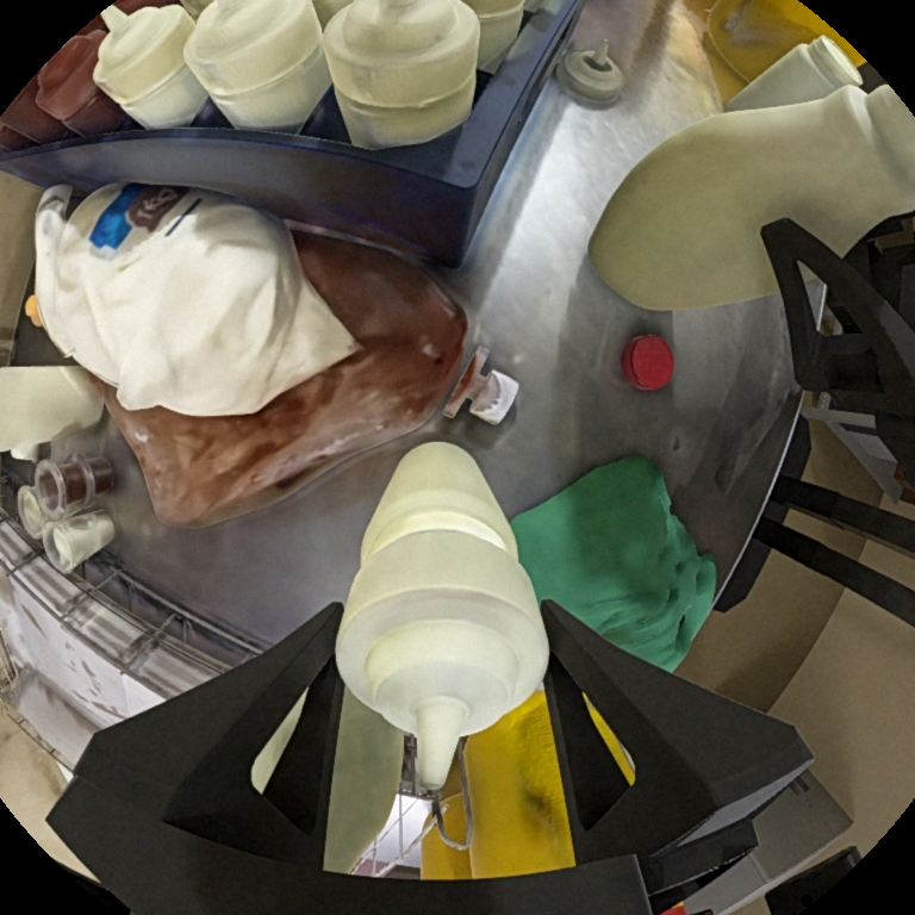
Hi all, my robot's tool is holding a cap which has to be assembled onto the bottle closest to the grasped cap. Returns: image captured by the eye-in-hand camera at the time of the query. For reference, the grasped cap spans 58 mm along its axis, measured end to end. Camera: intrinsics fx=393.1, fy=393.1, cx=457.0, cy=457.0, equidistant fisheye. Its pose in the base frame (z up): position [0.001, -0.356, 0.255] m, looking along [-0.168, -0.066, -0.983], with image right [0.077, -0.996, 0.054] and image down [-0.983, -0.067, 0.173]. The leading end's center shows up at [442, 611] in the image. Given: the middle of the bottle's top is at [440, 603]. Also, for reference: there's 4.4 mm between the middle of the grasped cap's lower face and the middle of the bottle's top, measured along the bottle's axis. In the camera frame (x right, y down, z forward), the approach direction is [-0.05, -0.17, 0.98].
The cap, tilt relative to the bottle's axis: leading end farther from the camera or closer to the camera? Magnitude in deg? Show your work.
Leading end at [442, 611]
50 mm back along its center line: [442, 763]
If it were straight, that would be at [448, 747]
The difference has a component of 18.0 px farther from the camera
At about 2.85 px/mm, that's 18.0 / 2.85 = 6.3 mm
Its tail end leans asin(6.3 / 50) = 7° that way, so its leading end points closer to the camera
=> closer, 7°
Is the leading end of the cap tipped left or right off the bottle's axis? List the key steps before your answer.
Leading end at [442, 611]
50 mm back along its center line: [442, 763]
If it were straight, that would be at [448, 747]
The difference has a component of 6.9 px left
At about 5.27 px/mm, that's 6.9 / 5.27 = 1.3 mm
Its tail end leans asin(1.3 / 50) = 1° that way, so its leading end points right
=> right
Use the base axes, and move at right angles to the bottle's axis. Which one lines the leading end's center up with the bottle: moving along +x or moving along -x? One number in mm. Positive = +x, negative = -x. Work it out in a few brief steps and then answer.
Move right ≈ -0.5 mm, along [0.09, -1.00, 0.00]
Move farther from the camera ≈ -0.1 mm, along [-1.00, -0.09, 0.00]
x: -0.5 × 0.09 + -0.1 × -1.0 = 0.1 mm
=> 0.1
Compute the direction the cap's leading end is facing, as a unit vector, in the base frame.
[0.13, -0.02, -0.99]
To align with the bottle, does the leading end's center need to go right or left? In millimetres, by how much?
left, 0.5 mm
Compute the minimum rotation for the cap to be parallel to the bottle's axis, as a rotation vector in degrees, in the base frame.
[1, 7, 0]
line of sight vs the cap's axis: 40°
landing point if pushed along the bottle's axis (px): [442, 604]
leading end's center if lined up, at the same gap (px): [440, 611]
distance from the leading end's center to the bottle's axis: 0.5 mm
